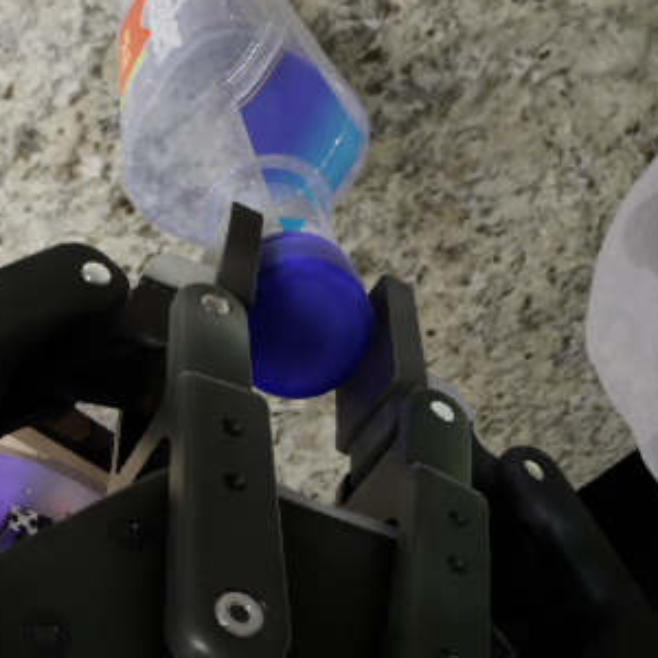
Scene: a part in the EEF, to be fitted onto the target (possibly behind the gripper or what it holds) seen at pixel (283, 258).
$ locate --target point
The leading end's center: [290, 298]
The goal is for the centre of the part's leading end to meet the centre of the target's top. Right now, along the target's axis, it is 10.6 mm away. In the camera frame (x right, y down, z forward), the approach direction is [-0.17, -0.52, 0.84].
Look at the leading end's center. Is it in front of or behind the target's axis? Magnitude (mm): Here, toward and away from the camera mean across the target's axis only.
Behind, 3.1 mm
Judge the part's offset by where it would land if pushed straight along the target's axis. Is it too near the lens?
No
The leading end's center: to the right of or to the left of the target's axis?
Left
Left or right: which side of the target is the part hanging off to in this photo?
left
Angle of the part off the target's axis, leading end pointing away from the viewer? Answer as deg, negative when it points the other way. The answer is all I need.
+19
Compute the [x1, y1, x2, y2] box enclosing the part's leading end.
[220, 230, 360, 362]
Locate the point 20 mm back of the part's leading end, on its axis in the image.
[299, 332]
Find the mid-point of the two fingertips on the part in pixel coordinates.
[303, 279]
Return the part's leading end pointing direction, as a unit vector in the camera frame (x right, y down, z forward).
[-0.06, -0.24, 0.97]
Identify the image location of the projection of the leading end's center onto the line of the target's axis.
[292, 286]
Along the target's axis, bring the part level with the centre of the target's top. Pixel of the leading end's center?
[281, 270]
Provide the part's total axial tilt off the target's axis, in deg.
19°
